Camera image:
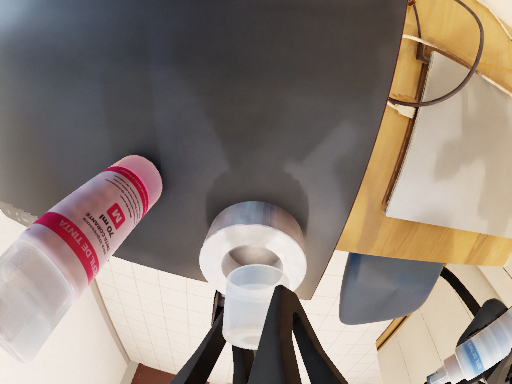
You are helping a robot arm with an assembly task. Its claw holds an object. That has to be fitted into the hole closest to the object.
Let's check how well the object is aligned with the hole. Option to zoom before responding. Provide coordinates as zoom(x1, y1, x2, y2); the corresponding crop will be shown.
zoom(180, 220, 330, 370)
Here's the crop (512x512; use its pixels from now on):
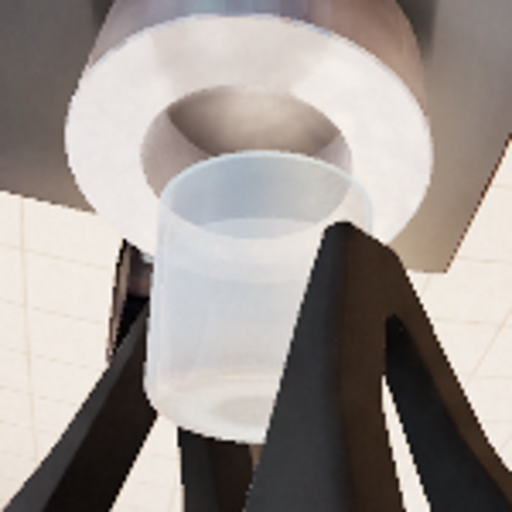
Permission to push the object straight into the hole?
Not yet. Tilt the object's back end 4 degrees left and 10 degrees to the near side, pivoting on its leading end. Move the object 4.3 mm left and 3.8 mm to the far side. Then guide it straight in.
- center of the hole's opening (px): [246, 168]
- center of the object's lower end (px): [265, 214]
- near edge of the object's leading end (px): [276, 149]
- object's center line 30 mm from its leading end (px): [261, 380]
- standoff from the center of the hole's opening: 14.6 mm
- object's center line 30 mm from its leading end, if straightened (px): [249, 363]
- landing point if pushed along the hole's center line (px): [271, 156]
